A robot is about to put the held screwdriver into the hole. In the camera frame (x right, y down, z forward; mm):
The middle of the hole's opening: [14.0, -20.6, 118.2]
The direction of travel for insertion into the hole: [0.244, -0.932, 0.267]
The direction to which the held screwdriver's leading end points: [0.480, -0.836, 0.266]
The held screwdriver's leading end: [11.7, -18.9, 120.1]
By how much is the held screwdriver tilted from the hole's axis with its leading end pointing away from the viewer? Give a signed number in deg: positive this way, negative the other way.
1
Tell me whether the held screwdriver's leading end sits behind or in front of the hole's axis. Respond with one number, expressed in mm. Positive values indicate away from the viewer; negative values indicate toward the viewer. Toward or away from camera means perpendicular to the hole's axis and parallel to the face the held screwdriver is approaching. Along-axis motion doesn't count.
2.3
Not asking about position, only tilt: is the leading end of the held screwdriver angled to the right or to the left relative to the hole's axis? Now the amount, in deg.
15° right
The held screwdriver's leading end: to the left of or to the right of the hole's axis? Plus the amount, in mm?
1.9 mm left
